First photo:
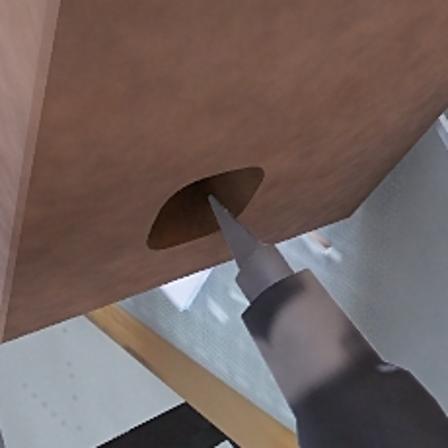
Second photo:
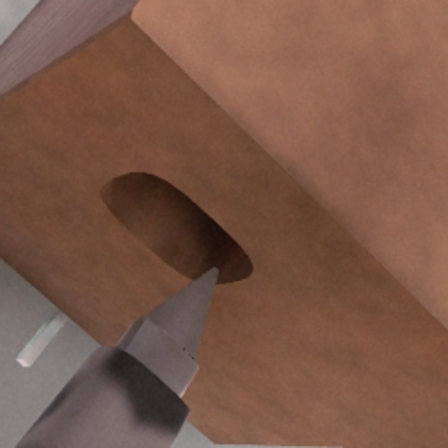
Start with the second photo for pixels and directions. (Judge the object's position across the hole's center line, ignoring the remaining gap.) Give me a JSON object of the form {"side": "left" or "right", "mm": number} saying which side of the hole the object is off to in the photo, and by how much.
{"side": "right", "mm": 6}
